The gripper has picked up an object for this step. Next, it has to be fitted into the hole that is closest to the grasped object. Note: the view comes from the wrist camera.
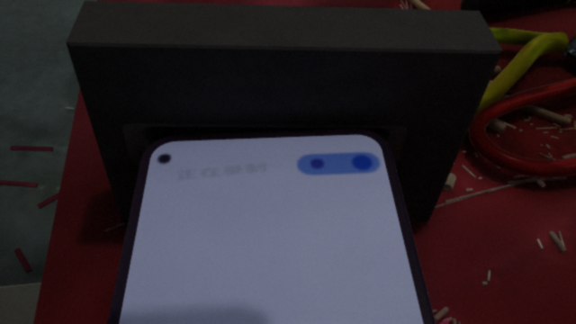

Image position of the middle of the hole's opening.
(267, 146)
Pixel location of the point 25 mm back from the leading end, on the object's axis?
(268, 206)
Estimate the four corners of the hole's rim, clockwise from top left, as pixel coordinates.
(141, 126), (390, 128), (380, 164), (149, 164)
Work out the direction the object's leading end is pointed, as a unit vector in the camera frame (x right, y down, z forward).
[-0.05, -0.74, 0.68]
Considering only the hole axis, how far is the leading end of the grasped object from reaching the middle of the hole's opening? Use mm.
1.4 mm
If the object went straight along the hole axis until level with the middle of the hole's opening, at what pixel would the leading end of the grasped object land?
(266, 141)
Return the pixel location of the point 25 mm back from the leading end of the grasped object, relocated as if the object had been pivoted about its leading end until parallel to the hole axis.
(268, 206)
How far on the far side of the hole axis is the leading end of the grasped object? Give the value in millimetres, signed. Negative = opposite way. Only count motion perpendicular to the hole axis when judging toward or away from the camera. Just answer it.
-2.2
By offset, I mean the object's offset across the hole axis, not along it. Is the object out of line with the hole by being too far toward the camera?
Yes
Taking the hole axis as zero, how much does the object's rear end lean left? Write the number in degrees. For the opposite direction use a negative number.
0
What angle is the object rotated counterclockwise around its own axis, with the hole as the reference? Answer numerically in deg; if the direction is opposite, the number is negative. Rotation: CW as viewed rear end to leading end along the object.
4
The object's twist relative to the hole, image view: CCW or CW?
CCW
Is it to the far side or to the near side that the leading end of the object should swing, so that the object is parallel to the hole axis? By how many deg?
1° to the far side
